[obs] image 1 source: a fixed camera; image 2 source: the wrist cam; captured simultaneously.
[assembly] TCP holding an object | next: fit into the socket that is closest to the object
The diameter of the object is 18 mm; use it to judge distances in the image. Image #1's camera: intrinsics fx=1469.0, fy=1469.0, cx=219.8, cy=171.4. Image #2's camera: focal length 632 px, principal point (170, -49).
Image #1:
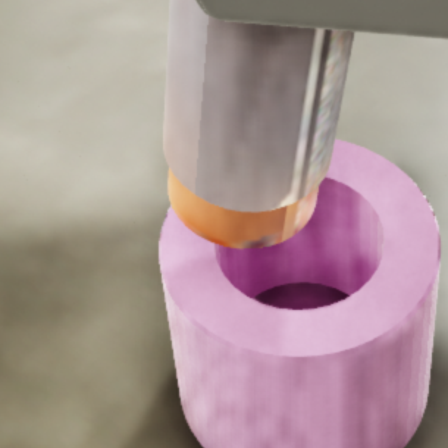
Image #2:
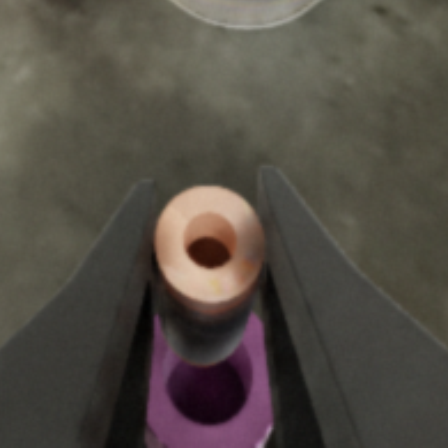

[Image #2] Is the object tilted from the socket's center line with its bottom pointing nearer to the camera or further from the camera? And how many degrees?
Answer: further, 7.0°
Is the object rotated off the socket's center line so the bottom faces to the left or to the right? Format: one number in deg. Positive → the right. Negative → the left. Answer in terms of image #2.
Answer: -0.6
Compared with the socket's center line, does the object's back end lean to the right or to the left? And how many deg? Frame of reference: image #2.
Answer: right, 0.6°
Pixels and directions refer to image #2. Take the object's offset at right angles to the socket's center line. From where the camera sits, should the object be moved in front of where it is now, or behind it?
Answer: in front
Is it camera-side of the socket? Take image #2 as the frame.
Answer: No.
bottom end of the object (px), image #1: (242, 192)
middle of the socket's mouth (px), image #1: (298, 239)
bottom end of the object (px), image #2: (201, 322)
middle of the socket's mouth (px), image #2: (207, 370)
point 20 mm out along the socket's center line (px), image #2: (210, 340)
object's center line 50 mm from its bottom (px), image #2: (208, 254)
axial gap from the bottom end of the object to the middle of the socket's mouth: 11.2 mm
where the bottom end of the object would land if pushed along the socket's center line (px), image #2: (200, 339)
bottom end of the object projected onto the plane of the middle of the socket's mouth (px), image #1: (246, 253)
